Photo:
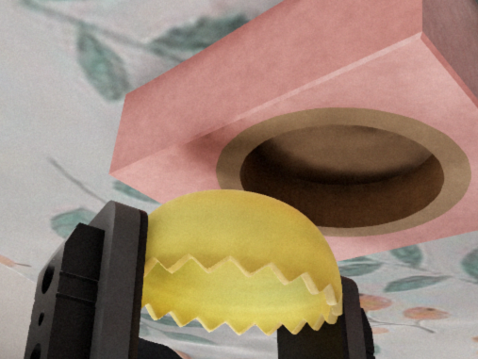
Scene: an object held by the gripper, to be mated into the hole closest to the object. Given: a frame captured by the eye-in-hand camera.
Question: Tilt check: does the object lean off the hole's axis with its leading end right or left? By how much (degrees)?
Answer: 1° left

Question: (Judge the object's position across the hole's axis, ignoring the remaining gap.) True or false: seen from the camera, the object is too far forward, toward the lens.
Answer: True

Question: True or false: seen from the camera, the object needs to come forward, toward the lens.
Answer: False

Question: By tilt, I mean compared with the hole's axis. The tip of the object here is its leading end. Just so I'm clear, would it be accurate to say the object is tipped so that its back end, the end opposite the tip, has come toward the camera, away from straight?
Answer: No

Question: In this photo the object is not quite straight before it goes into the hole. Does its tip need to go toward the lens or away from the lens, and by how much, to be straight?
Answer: Away from the lens, 3°

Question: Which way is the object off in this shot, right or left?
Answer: It's off to the left.

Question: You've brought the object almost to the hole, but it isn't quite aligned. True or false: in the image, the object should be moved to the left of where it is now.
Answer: False

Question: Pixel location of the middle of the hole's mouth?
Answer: [338, 183]

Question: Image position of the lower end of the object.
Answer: [235, 213]

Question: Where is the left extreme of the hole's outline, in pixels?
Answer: [239, 176]

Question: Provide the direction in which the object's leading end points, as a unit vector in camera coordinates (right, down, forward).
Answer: [0.10, -0.93, 0.35]

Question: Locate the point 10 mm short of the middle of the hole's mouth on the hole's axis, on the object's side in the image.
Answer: [337, 222]

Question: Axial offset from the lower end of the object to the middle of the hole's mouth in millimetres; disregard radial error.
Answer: 12.7 mm

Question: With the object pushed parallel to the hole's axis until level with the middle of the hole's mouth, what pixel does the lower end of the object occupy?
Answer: [241, 163]
